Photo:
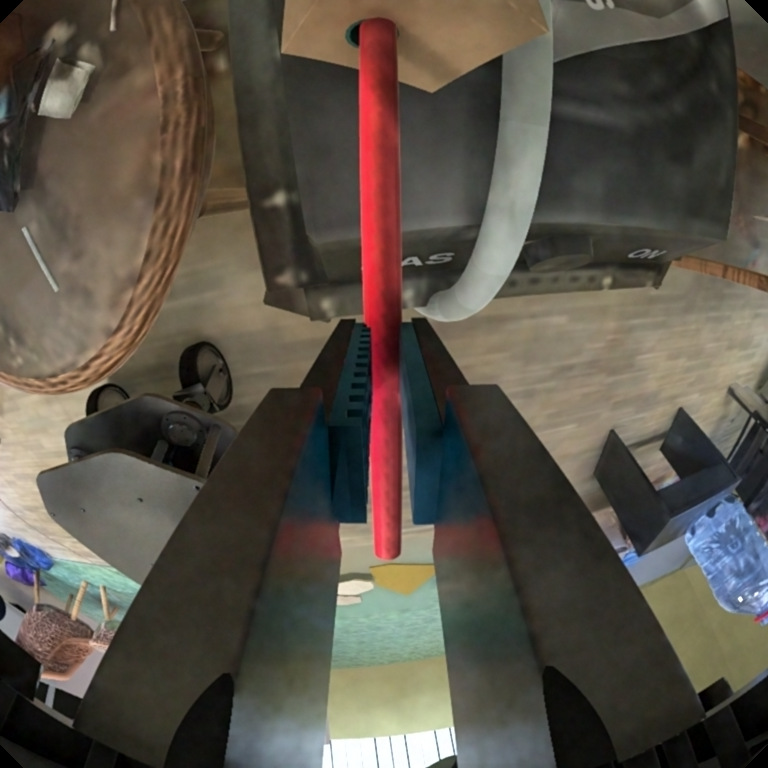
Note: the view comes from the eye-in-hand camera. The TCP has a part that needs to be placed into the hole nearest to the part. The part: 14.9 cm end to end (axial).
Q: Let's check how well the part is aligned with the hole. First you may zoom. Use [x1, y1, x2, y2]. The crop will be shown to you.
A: [320, 0, 460, 140]
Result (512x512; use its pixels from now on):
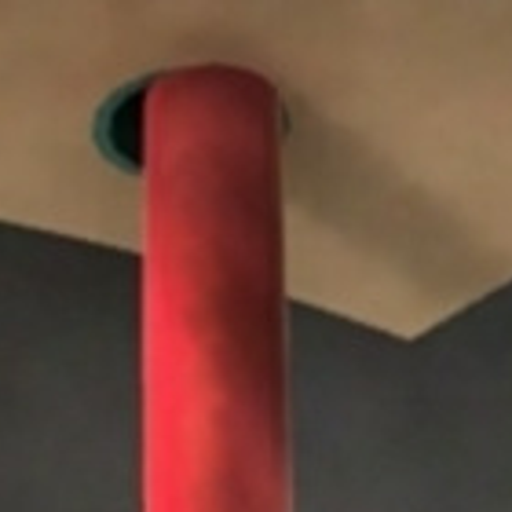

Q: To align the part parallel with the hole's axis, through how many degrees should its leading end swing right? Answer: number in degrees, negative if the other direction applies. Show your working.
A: Leading end at x=213, y=103
30 mm back along its center line: x=219, y=409
If it were straight, that would be at x=235, y=404
The difference has a component of 16.8 px left
At about 15.09 px/mm, that's 16.8 / 15.09 = 1.1 mm
Its tail end leans asin(1.1 / 30) = 2° that way, so its leading end points right
Final answer: -2

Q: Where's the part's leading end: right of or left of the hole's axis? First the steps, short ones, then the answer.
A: Leading end at x=213, y=103, hole at x=190, y=128
Gap along the axis ≈ 0.5 mm
Pushed straight in, it lands at x=212, y=98
Its miss has a component of 24.5 px right
Scale that way ≈ 13.42 px/mm
Offset = 24.5 / 13.42 = 1.8 mm
Final answer: Right
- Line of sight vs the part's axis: 48 deg
